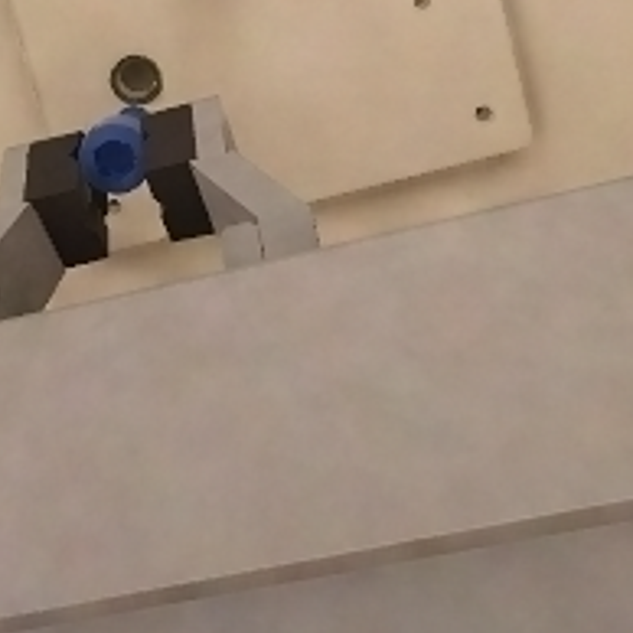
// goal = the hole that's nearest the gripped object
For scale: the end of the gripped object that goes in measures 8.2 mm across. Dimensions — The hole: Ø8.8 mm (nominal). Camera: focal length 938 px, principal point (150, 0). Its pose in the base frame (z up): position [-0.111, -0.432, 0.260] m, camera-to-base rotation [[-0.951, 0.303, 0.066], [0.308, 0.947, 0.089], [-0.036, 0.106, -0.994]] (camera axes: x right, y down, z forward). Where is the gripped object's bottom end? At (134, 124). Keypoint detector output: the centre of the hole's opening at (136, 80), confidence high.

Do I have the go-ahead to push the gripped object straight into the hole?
No. Tilt the gripped object's rear end 4 degrees right, pivoting on its leading end. Move the gripped object 1 mm left and 3 mm up in the image. Then slide it straight in.
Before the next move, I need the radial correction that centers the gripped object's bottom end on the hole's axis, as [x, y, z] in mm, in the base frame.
[0.1, -3.3, 0.0]
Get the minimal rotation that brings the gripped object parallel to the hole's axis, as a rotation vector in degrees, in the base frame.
[-3, -4, 0]
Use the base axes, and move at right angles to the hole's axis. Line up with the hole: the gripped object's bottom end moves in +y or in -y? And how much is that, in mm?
3 mm -y
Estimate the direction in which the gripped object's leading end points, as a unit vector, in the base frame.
[-0.06, 0.05, -1.00]
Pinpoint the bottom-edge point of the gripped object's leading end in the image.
(134, 145)
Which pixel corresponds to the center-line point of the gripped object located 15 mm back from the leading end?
(124, 141)
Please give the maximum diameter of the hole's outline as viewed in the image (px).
38
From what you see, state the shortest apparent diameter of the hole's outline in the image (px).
37
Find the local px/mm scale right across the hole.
4.2
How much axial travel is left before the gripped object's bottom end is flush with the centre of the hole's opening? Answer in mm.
Unclear from nearly end-on: about 20 to 44 mm. A side view would help.
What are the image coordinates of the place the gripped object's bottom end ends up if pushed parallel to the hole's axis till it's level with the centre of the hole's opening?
(141, 93)
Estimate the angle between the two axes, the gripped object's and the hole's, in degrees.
5
